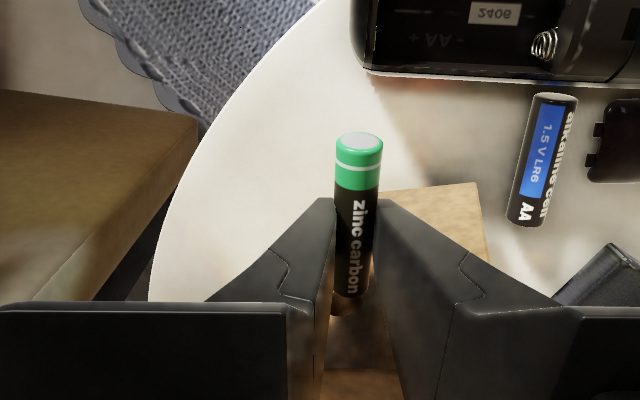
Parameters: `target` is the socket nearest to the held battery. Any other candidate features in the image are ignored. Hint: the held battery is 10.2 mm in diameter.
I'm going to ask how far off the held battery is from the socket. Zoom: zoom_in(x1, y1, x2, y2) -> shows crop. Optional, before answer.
zoom_in(240, 150, 440, 350)
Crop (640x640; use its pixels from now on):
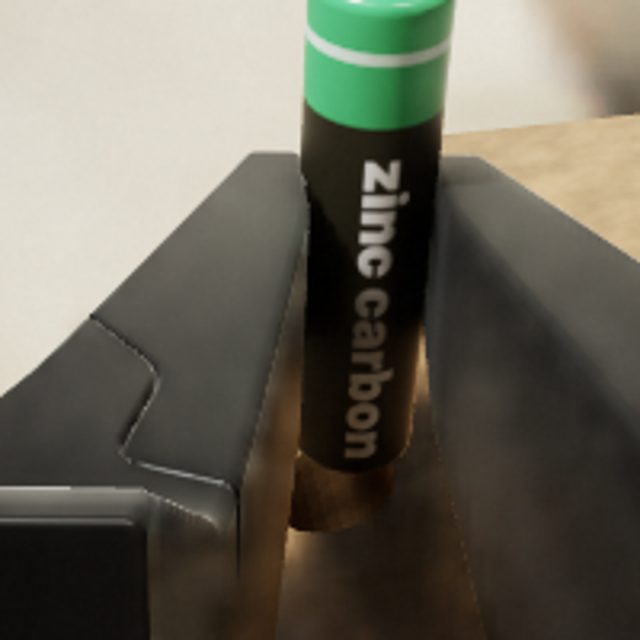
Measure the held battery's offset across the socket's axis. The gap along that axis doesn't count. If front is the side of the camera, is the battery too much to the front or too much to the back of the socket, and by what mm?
Too much to the back, 1 mm.
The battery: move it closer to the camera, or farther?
Closer
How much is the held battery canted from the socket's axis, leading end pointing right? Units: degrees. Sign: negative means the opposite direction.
-13
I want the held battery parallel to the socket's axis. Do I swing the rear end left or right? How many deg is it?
Left, 13°
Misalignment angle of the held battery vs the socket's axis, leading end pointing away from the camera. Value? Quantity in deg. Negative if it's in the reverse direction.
9
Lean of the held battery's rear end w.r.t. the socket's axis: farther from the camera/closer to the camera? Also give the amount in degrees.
Closer, 9°
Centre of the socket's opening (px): (330, 486)
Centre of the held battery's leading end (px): (348, 442)
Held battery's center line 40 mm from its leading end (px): (379, 24)
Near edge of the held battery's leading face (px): (358, 486)
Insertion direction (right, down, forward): [0.23, 0.87, 0.43]
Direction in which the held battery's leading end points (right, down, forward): [-0.02, 0.83, 0.55]
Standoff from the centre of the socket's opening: 3 mm
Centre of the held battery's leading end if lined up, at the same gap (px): (323, 459)
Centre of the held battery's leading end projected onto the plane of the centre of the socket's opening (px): (355, 469)
